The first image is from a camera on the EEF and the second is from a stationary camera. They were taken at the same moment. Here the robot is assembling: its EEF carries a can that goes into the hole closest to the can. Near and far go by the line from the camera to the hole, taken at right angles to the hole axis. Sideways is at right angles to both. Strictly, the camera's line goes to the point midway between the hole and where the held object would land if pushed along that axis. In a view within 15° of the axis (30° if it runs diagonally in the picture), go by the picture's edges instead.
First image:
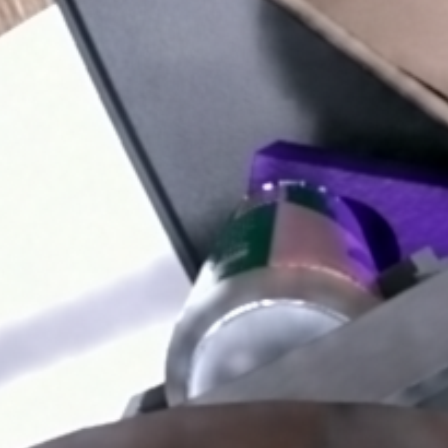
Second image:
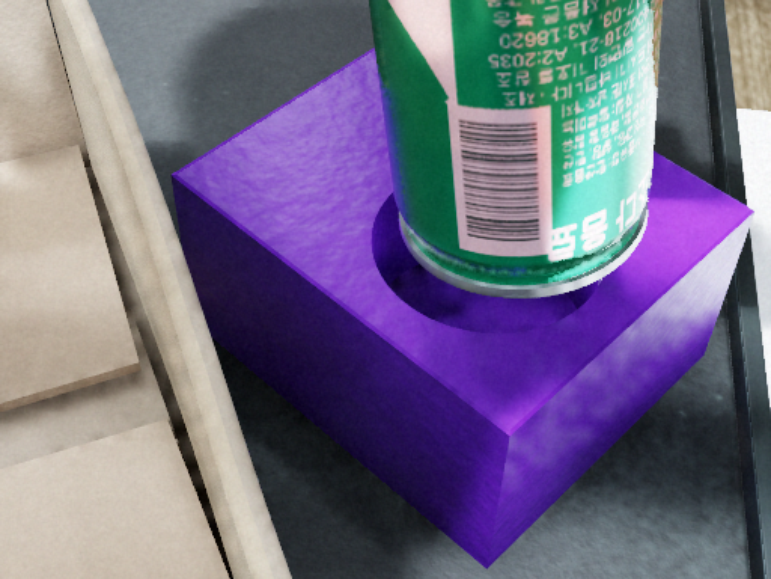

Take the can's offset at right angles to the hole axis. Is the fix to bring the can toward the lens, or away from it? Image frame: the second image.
Away from the lens, 15.5 mm.

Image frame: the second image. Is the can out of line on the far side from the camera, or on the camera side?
On the camera side, 15.5 mm.

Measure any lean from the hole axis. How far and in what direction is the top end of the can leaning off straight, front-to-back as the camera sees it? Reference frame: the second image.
3° away from the camera

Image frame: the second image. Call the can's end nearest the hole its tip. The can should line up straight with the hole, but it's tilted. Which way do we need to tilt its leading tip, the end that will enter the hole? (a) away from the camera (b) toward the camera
a

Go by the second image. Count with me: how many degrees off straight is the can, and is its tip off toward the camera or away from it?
3 degrees, toward the camera.

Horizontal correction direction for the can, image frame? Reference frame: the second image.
left

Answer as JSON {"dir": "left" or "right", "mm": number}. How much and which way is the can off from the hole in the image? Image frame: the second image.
{"dir": "right", "mm": 6.3}

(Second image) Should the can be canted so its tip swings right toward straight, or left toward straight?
Left

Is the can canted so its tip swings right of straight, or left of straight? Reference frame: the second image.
Right

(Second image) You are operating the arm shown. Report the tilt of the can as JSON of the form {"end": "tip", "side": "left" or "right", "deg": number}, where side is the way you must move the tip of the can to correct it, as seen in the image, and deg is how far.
{"end": "tip", "side": "left", "deg": 8}
